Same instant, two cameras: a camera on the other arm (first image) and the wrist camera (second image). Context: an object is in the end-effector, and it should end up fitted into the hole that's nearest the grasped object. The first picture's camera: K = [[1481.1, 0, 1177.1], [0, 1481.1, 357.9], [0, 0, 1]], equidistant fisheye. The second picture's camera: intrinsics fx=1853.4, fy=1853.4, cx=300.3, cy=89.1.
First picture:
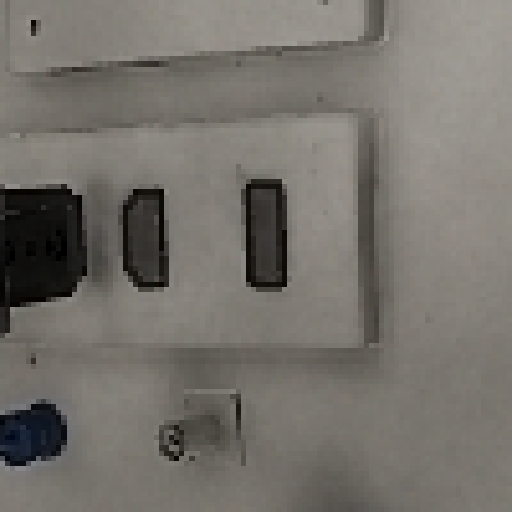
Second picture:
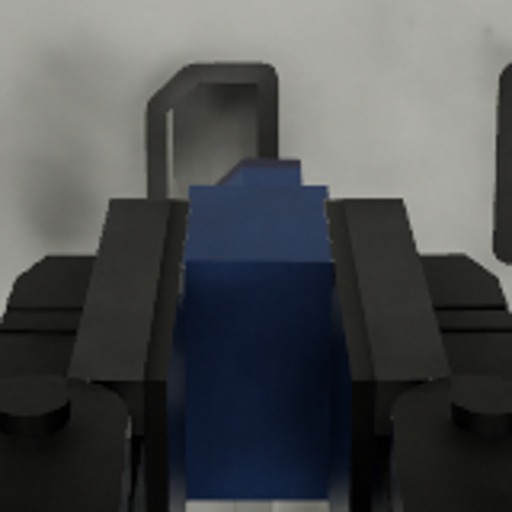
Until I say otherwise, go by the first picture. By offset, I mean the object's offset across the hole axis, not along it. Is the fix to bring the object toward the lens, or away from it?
Away from the lens, 5.1 mm.

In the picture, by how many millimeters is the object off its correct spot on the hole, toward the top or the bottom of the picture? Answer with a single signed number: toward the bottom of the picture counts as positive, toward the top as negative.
-2.6 mm

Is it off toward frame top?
Yes
